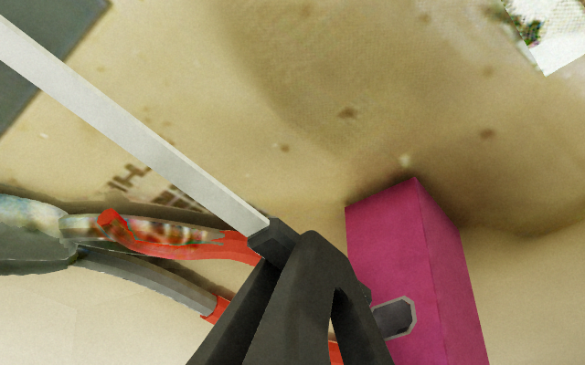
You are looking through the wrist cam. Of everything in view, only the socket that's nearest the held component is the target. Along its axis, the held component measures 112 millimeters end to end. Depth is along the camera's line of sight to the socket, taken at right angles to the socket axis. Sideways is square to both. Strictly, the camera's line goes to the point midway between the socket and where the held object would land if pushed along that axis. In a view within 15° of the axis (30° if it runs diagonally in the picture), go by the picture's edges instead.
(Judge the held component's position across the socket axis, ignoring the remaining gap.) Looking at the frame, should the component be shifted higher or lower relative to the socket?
Higher
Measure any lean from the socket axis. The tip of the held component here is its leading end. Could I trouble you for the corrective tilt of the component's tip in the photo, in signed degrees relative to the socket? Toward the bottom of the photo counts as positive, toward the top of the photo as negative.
+3°
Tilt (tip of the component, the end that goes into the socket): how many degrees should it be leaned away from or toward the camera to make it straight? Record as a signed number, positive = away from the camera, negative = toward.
4°
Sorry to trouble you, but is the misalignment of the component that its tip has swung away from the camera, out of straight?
No
